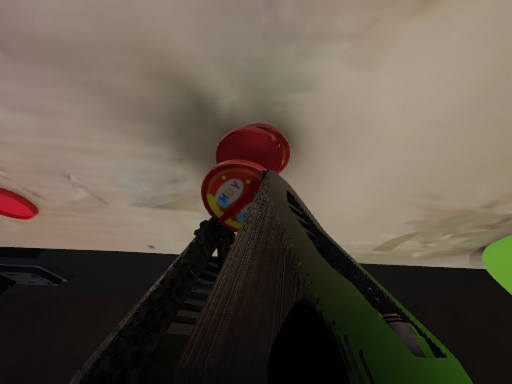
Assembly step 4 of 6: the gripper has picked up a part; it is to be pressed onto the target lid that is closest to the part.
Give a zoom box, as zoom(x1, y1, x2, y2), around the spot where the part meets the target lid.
zoom(140, 80, 310, 250)
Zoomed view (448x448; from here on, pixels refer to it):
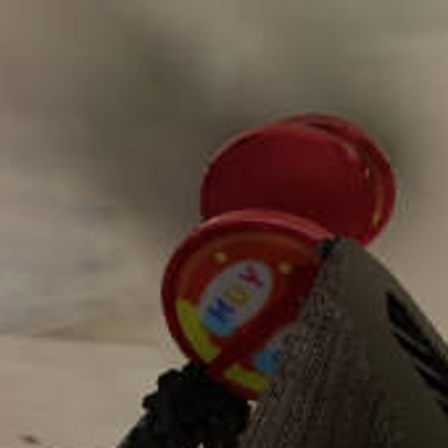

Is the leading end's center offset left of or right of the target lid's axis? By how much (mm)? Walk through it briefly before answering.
Leading end at [271, 314], target lid at [287, 214]
Gap along the axis ≈ 37.4 mm
Pushed straight on, it lands at [280, 220]
Its miss has a component of 7.1 px left
Scale that way ≈ 3.48 px/mm
Offset = 7.1 / 3.48 = 2.0 mm
Answer: 2.0 mm left

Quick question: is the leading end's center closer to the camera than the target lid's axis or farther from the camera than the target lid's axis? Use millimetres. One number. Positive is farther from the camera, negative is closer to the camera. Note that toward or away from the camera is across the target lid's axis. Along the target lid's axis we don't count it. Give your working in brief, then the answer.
Leading end at [271, 314], target lid at [287, 214]
Gap along the axis ≈ 37.4 mm
Pushed straight on, it lands at [280, 220]
Its miss has a component of 6.8 px farther from the camera
Scale that way ≈ 2.92 px/mm
Offset = 6.8 / 2.92 = 2.3 mm
Answer: 2.3

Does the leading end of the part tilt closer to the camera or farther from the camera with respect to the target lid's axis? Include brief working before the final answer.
Leading end at [271, 314]
10 mm back along its center line: [257, 340]
If it were straight, that would be at [267, 349]
The difference has a component of 5.8 px closer to the camera
At about 3.03 px/mm, that's 5.8 / 3.03 = 1.9 mm
Its tail end leans asin(1.9 / 10) = 11° that way, so its leading end points farther from the camera
Answer: farther

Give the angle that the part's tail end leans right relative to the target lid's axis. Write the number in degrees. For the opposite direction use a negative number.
-13

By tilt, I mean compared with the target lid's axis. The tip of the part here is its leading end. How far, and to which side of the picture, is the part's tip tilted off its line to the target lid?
13° to the right

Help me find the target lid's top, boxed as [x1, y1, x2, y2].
[200, 127, 375, 279]

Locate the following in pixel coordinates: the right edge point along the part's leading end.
[380, 338]

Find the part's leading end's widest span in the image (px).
221

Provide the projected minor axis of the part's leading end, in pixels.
176

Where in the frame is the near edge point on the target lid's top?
[296, 128]

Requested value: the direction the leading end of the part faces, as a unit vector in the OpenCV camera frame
[0.21, -0.51, 0.83]

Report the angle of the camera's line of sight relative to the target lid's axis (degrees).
34

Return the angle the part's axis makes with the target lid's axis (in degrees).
17
